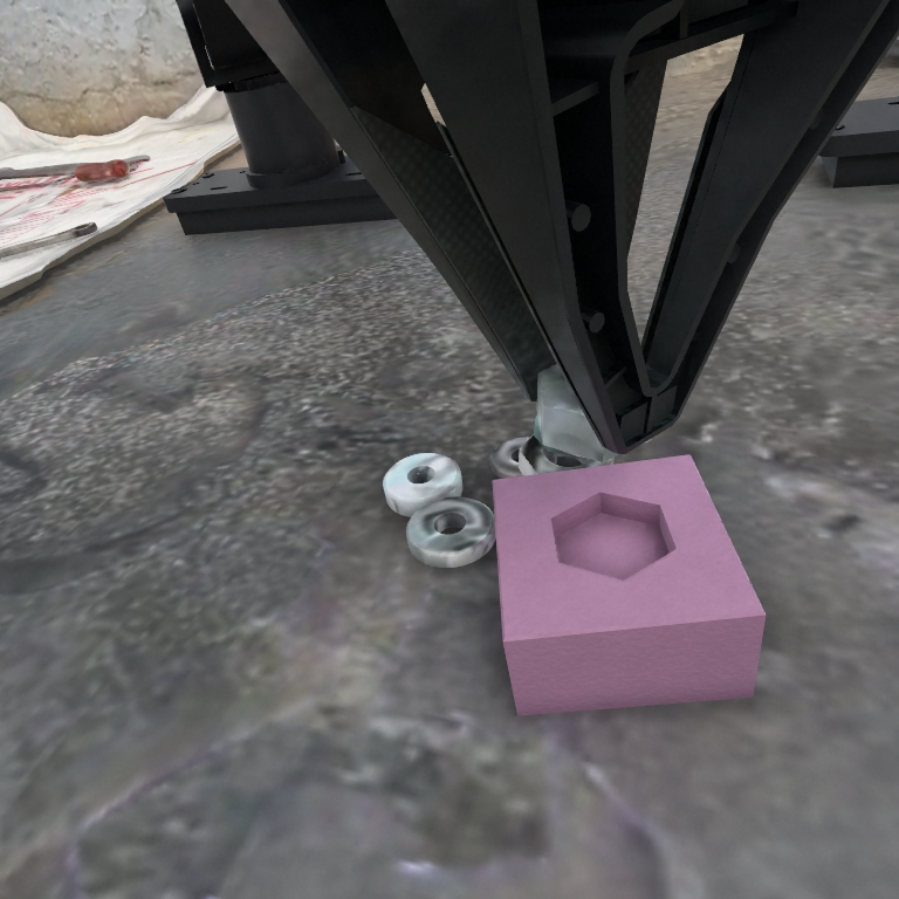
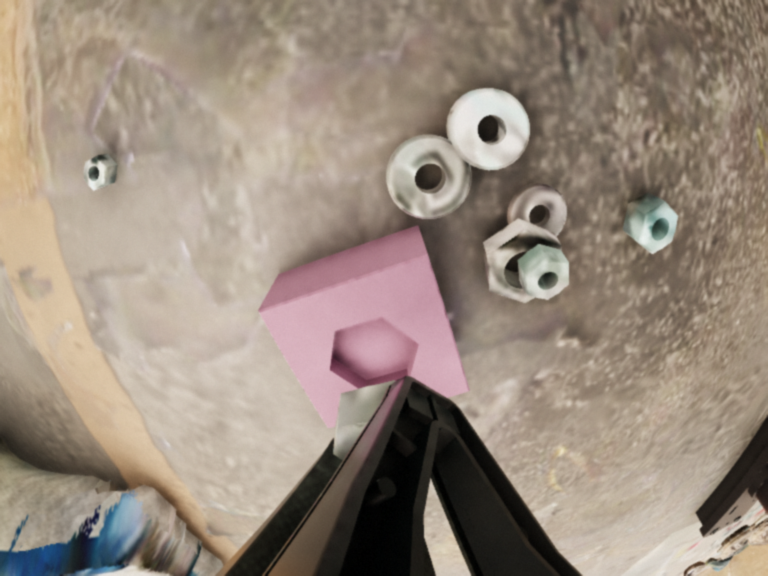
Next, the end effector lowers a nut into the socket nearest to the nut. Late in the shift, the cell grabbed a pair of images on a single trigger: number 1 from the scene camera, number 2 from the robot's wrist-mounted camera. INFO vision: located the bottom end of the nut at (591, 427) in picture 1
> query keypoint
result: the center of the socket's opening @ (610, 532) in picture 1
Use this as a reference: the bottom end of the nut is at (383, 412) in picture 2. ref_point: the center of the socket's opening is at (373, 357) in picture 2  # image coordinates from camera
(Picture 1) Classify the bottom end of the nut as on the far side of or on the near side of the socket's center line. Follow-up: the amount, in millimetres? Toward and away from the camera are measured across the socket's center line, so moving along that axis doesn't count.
Far side, 3.0 mm
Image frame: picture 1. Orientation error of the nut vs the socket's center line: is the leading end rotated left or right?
Left
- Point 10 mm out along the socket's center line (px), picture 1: (609, 494)
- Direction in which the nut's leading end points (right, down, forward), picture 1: [0.06, 0.78, 0.62]
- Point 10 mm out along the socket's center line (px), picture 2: (372, 382)
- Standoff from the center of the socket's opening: 23.7 mm
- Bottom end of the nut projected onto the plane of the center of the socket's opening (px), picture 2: (382, 348)
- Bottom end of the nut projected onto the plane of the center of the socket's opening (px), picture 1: (597, 522)
